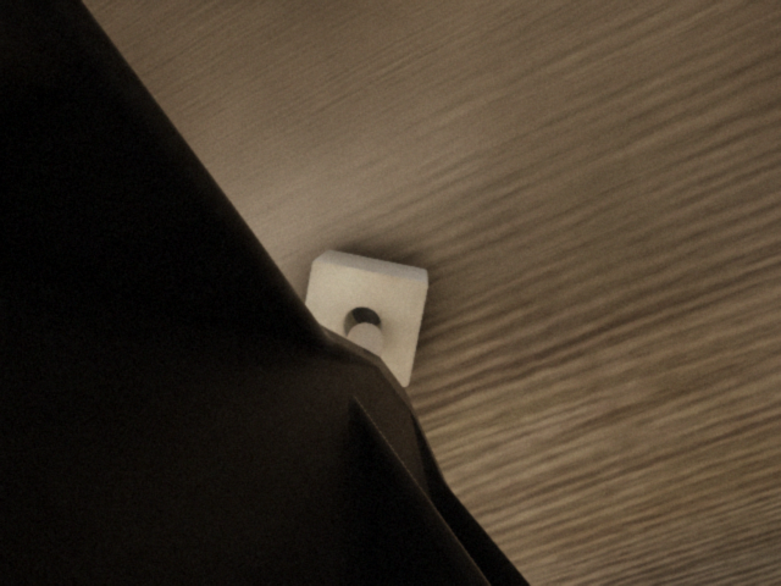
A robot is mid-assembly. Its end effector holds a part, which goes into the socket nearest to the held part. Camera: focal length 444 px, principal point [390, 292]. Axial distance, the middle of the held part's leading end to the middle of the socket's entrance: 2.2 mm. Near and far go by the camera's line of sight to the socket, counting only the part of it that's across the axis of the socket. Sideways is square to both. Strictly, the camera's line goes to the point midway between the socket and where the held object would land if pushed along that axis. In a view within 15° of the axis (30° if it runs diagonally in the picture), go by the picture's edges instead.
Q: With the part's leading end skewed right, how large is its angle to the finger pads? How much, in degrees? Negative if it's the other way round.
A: 0
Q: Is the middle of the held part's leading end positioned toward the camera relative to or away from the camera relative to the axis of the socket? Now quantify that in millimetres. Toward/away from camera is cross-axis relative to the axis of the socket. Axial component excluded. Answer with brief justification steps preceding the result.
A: Leading end at [365, 339], socket at [362, 325]
Gap along the axis ≈ 2.2 mm
Pushed straight in, it lands at [366, 336]
Its miss has a component of 8.0 px away from the camera
Scale that way ≈ 3.73 px/mm
Offset = 8.0 / 3.73 = 2.1 mm
=> away, 2.1 mm
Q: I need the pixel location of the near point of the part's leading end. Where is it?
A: [372, 323]
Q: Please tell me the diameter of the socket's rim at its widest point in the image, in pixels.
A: 38 px
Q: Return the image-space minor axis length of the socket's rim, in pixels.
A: 35 px
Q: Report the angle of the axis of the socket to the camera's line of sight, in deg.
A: 20°
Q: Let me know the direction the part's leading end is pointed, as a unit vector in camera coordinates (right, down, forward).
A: [0.05, -0.26, 0.97]
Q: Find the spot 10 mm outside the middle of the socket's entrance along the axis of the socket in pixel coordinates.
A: [356, 339]
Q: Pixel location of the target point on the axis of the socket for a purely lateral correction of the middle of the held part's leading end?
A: [361, 328]
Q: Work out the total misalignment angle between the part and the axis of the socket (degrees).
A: 1°
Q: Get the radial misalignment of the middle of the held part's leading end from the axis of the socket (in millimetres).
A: 3.0 mm
